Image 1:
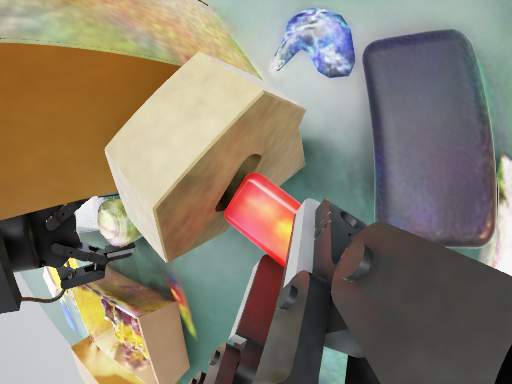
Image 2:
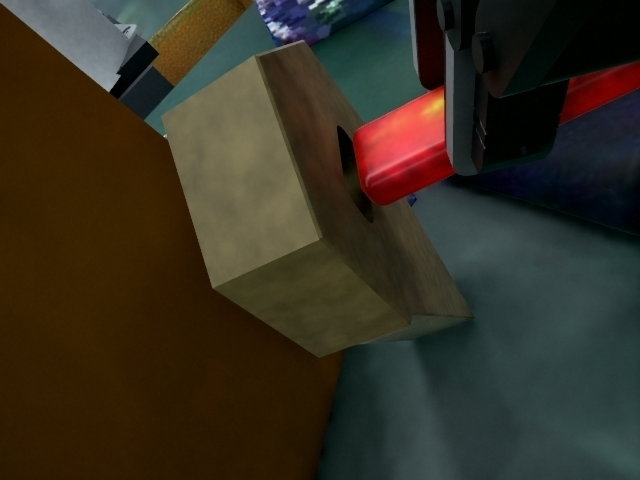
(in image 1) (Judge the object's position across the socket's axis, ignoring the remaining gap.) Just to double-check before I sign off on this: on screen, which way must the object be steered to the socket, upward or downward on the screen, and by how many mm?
Upward, 3 mm
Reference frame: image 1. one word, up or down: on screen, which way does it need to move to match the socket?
up
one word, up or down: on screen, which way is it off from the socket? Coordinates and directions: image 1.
down
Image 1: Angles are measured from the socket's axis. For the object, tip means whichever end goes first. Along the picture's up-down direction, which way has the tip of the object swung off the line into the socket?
Downward
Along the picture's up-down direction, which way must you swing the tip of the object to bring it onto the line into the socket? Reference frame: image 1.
Upward
